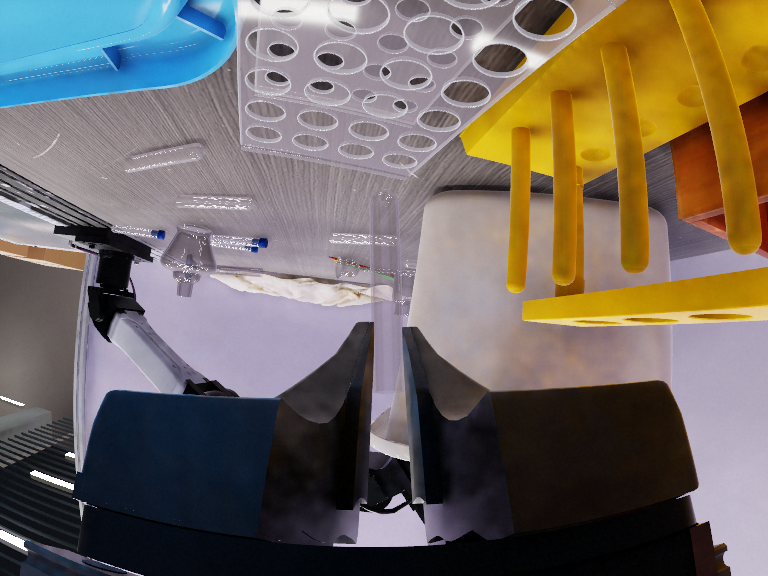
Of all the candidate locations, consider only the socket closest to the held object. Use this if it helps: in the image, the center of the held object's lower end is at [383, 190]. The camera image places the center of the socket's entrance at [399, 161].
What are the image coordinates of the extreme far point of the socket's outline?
[398, 168]
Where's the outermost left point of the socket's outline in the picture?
[383, 159]
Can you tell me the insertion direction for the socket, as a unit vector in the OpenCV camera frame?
[0.10, -0.99, 0.10]
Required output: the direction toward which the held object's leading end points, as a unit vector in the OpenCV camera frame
[-0.02, -0.99, 0.15]
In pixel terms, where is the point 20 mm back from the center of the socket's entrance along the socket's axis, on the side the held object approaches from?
[395, 207]
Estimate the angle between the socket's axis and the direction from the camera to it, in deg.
66 degrees
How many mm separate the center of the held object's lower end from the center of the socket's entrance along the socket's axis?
14 mm
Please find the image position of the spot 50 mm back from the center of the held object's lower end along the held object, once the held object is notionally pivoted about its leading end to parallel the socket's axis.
[370, 316]
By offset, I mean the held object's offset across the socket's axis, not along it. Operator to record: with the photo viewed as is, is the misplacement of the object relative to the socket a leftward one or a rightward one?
Leftward
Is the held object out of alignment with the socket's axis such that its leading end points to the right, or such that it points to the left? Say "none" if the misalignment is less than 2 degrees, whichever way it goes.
Left
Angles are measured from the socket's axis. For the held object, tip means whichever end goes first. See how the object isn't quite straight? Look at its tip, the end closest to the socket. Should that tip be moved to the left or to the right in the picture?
Right
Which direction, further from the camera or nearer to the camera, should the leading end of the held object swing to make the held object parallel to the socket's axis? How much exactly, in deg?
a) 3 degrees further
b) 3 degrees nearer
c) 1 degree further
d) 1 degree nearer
b
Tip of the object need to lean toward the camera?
Yes
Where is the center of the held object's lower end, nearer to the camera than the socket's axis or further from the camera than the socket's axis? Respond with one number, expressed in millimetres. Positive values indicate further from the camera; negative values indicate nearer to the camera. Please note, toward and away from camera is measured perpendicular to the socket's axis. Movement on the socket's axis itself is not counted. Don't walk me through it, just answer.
0
